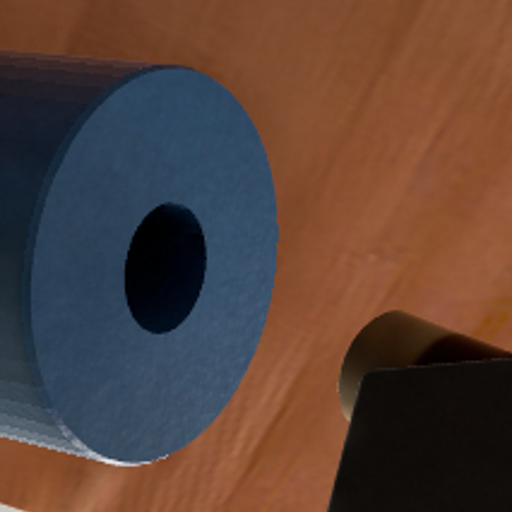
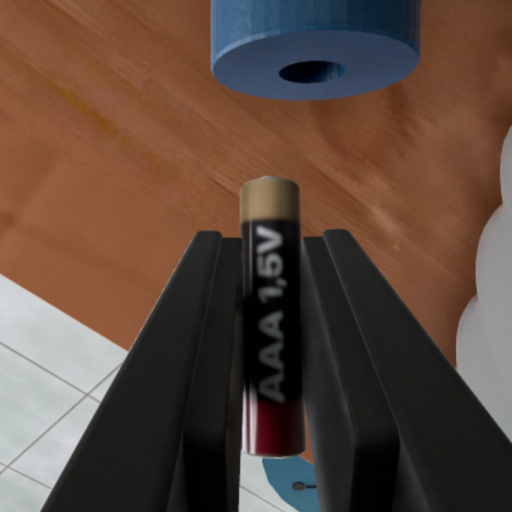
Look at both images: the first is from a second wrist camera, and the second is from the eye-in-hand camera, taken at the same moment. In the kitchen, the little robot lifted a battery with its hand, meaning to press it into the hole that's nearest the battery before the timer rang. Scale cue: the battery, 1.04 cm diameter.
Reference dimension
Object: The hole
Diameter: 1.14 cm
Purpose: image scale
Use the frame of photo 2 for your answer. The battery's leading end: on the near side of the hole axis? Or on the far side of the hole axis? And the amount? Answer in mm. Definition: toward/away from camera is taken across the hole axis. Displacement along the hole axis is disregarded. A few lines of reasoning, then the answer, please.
Photo 2: leading end at (269, 179), hole at (311, 72)
Photo 1: leading end at (366, 363), hole at (166, 268)
Let g be the gap along the axis, d the offset away from photo 2's camera, and s the offset to the right in photo 2
s ≈ -7.0 mm
In photo 2 it looks 16.9 mm out along the axis: 0.95 g + 0.31 d + 0.01 s = 16.9
In photo 1 it looks 5.0 mm across the axis (down is positive): -0.79 d - 0.62 s = 5.0
Solving: g = 18.1 mm, d = -0.8 mm
Answer: Near side, 0.8 mm
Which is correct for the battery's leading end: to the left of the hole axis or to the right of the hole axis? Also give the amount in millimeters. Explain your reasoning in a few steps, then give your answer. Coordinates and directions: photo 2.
Leading end at (269, 179), hole at (311, 72)
Gap along the axis ≈ 18.2 mm
Pushed straight in, it lands at (270, 72)
Its miss has a component of 41.2 px left
Scale that way ≈ 5.88 px/mm
Offset = 41.2 / 5.88 = 7.0 mm
Answer: Left, 7.0 mm
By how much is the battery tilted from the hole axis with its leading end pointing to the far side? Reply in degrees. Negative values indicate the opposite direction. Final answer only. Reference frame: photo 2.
13
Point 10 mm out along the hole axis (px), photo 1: (262, 284)
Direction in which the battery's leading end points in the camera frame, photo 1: [-0.72, -0.29, 0.63]
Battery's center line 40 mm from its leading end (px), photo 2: (272, 420)
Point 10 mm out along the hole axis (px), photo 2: (311, 132)
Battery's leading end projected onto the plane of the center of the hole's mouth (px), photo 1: (190, 329)
